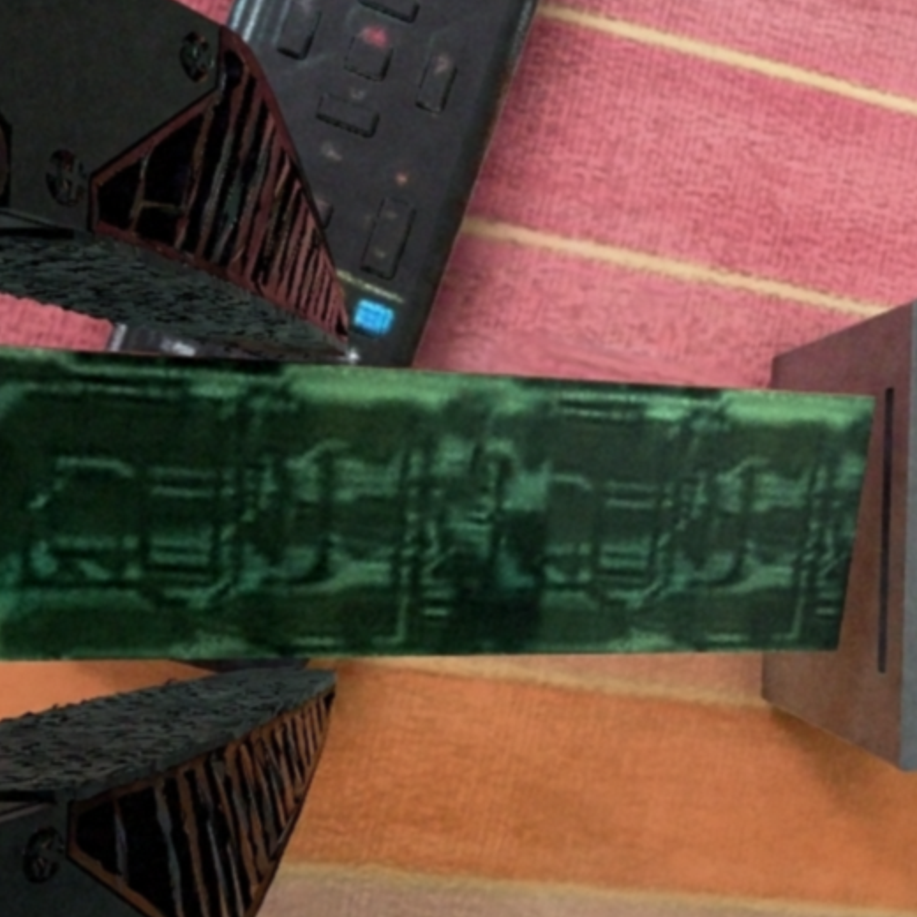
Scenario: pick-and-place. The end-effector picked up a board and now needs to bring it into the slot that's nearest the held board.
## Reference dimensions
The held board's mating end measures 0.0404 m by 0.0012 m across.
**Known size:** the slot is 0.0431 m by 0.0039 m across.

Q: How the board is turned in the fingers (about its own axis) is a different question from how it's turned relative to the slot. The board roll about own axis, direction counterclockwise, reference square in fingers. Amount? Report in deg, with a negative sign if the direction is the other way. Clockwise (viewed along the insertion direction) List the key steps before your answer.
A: Across its leading end, its midline runs from [837, 650] to [875, 396]
Square in the fingers, that would run from [852, 661] to [859, 391]
So it's rolled about 18° clockwise
=> -18

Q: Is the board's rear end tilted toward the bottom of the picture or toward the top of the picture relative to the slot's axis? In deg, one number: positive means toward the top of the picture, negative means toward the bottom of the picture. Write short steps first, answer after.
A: Leading end at [855, 526]
50 mm back along its center line: [516, 519]
If it were straight, that would be at [513, 516]
The difference has a component of 2.3 px toward the bottom of the picture
At about 7.23 px/mm, that's 2.3 / 7.23 = 0.3 mm
Its rear end leans asin(0.3 / 50) = 0° that way
=> 0

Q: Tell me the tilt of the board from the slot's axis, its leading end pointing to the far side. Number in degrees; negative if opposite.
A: 5

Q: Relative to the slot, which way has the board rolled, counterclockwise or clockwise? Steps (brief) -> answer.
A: Across its leading end, its midline runs from [837, 650] to [875, 396]
Matched to the slot, that would run from [852, 661] to [858, 392]
So it's rolled about 19° clockwise
=> Clockwise
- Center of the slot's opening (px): [885, 530]
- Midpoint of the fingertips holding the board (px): [313, 512]
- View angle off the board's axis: 68°
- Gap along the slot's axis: 4.8 mm
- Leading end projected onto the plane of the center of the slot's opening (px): [885, 527]
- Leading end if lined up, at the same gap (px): [855, 529]
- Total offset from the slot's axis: 0.5 mm
